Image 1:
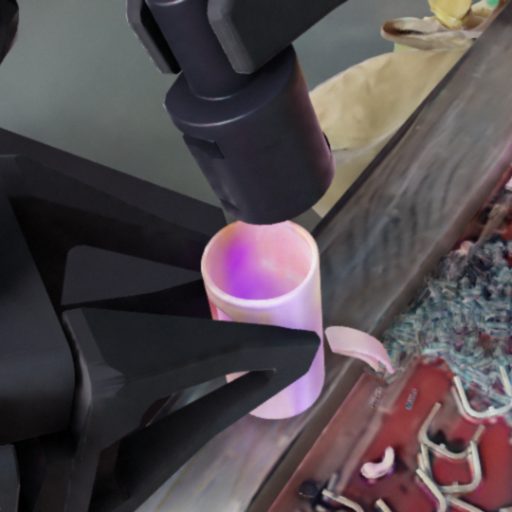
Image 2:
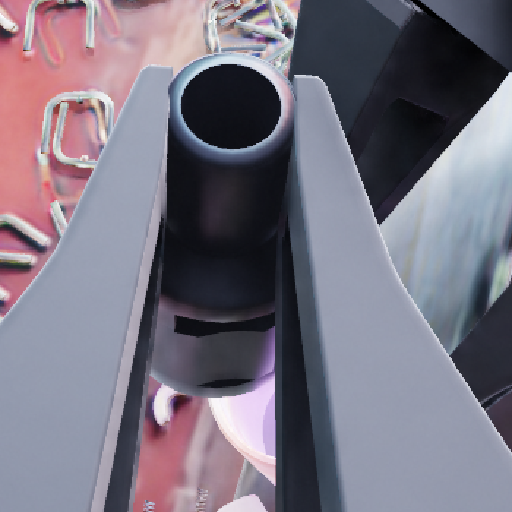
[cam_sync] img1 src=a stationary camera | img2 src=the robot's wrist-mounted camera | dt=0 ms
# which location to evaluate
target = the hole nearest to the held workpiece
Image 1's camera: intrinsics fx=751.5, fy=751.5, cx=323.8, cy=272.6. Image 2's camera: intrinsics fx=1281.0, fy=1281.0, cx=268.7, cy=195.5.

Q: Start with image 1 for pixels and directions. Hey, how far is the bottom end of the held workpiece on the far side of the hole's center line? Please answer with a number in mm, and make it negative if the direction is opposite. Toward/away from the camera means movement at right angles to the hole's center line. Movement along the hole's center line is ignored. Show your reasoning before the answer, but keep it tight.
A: Image 1: bottom at (277, 178), hole at (260, 257)
Image 2: bottom at (214, 306), hole at (298, 373)
Let g be the gap along the axis, d the offset away from image 1's camera, and s the offset to the right in image 1
s ≈ 6.4 mm
In image 1 it looks 17.0 mm out along the axis: 0.67 g + 0.75 d - 0.02 s = 17.0
In image 2 it looks 13.7 mm out along the axis: 0.23 g - 0.97 d + 0.06 s = 13.7
Solving: g = 32.3 mm, d = -6.1 mm
=> -6.1
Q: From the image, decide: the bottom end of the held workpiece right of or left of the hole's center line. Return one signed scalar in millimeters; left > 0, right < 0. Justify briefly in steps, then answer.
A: Bottom at (277, 178), hole at (260, 257)
Gap along the axis ≈ 32.6 mm
Pushed straight in, it lands at (286, 272)
Its miss has a component of 24.9 px right
Scale that way ≈ 3.86 px/mm
Offset = 24.9 / 3.86 = 6.5 mm
=> -6.5
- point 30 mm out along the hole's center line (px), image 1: (247, 172)
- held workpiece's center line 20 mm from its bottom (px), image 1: (246, 114)
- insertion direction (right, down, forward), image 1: [0.03, 0.64, 0.77]
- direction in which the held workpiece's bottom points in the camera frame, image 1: [0.26, 0.55, 0.79]
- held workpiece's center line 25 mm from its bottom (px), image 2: (220, 226)
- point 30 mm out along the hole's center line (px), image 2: (275, 330)
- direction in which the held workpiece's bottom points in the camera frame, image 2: [-0.07, 0.47, 0.88]
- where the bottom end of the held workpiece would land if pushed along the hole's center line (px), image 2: (247, 356)
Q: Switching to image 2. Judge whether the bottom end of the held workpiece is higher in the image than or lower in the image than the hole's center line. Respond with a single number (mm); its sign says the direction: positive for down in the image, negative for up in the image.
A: -3.0
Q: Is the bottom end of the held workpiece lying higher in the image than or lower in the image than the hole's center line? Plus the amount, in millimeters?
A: 3.0 mm higher
